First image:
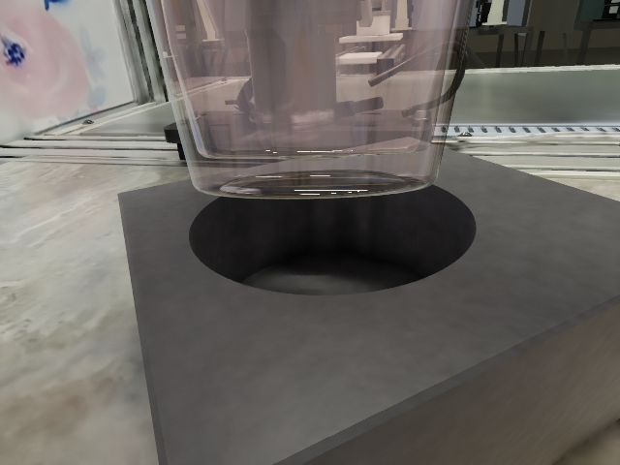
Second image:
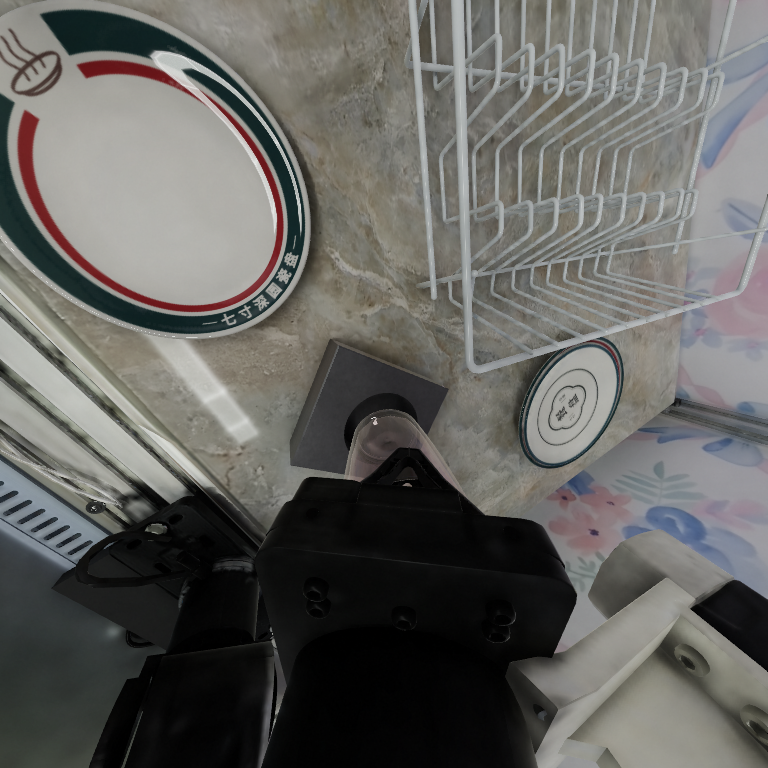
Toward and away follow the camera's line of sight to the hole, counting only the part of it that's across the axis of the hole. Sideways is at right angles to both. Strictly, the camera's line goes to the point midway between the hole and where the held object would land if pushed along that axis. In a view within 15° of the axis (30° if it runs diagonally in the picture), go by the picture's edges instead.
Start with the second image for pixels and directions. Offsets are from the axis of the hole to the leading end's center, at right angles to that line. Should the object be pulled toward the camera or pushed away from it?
pulled

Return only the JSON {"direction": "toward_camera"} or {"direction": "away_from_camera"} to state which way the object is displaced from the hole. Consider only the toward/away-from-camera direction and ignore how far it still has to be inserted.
{"direction": "away_from_camera"}

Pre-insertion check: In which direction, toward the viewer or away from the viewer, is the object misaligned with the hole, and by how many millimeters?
Away from the viewer, 3.7 mm

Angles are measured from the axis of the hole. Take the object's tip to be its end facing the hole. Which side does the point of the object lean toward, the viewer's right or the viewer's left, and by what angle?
The viewer's right, 16°

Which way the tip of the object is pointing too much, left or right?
It points too much to the right.
